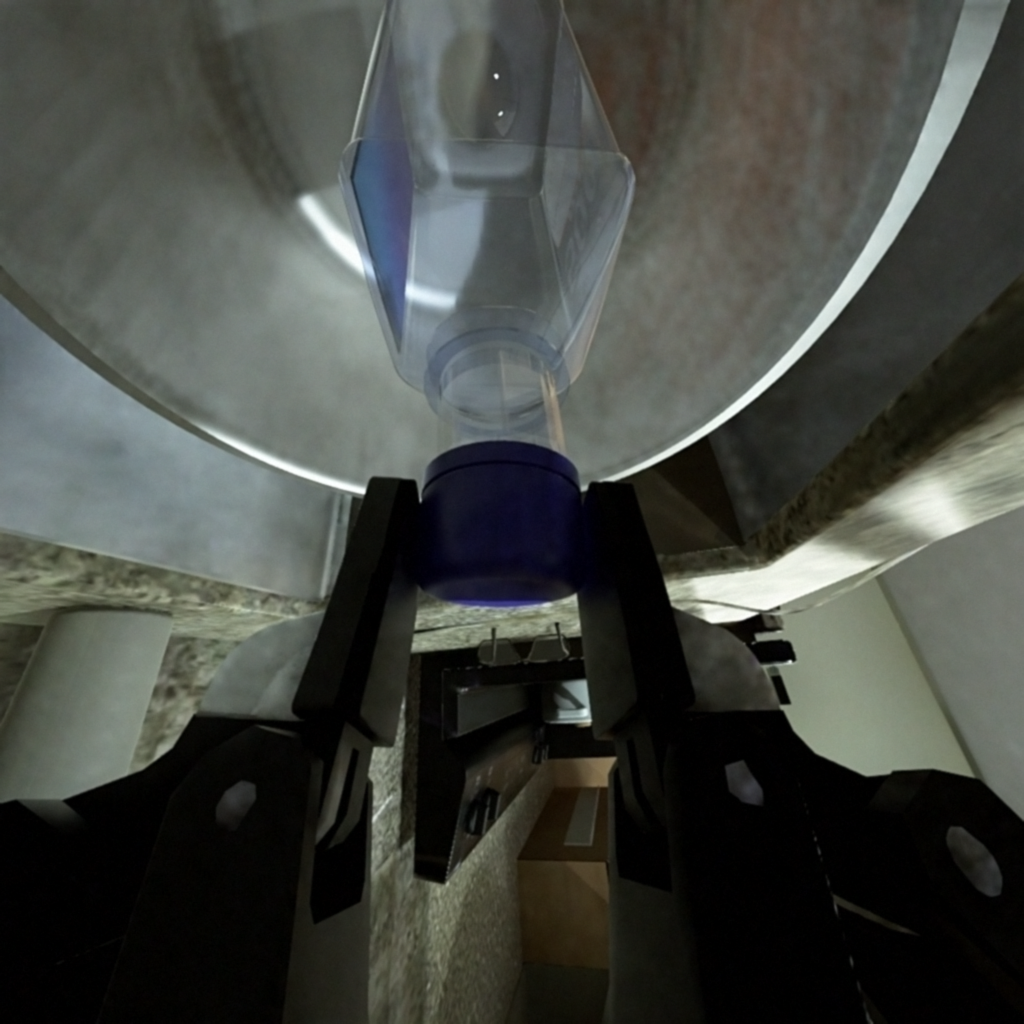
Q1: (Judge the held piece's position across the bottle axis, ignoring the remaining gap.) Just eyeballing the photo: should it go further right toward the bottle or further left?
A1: It should go further right.
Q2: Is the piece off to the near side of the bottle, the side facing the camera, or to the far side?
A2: far
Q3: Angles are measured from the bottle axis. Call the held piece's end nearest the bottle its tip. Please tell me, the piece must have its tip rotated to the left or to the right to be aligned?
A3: To the left.
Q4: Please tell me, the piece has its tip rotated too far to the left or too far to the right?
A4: Too far to the right.
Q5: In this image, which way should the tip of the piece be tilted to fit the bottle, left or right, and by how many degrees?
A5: Left, 3 degrees
